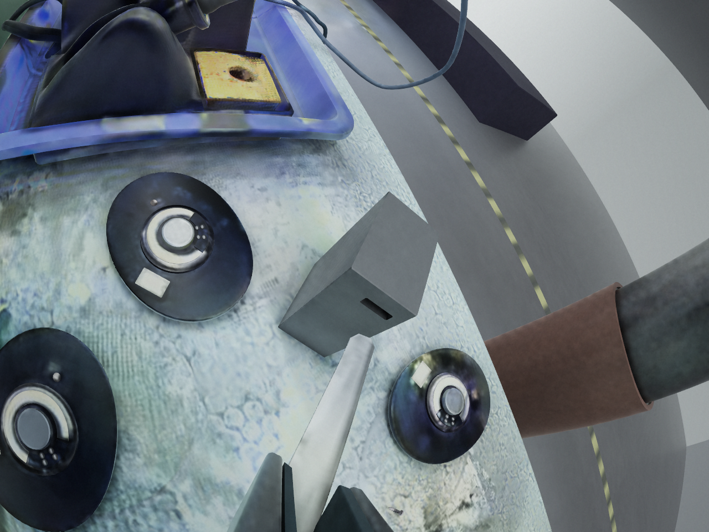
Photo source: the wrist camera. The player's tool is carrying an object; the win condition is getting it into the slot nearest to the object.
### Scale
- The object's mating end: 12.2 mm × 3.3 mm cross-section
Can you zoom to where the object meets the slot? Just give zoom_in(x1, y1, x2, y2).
zoom_in(240, 250, 480, 490)
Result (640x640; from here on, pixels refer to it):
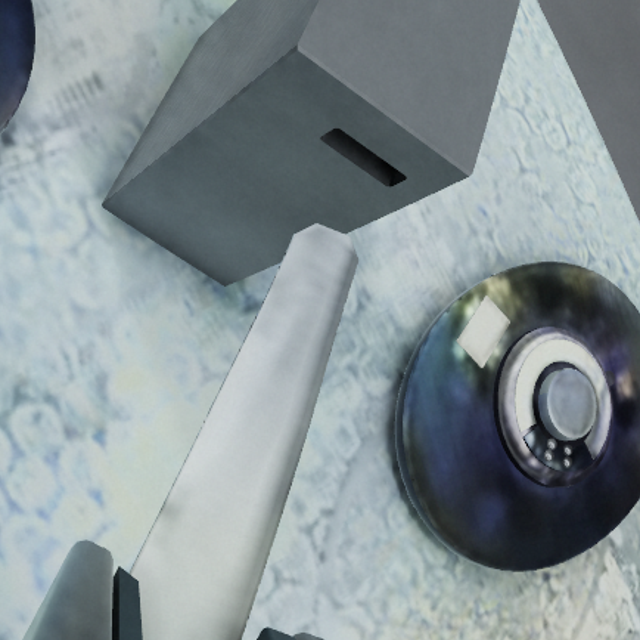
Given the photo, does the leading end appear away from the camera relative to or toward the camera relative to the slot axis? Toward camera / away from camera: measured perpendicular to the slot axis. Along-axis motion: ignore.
Toward
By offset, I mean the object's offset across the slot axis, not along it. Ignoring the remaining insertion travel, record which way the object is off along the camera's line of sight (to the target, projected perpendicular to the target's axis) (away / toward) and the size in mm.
Toward, 1.6 mm
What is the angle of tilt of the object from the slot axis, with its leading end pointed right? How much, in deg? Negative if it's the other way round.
-1
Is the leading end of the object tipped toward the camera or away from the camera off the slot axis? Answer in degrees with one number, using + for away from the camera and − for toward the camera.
12
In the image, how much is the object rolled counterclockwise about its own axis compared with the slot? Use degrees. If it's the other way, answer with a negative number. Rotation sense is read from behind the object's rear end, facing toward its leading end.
23
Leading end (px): (331, 234)
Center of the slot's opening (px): (363, 158)
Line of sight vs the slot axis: 56°
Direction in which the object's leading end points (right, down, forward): [0.29, -0.57, 0.77]
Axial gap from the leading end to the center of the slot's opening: 14.9 mm
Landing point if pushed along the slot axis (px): (363, 152)
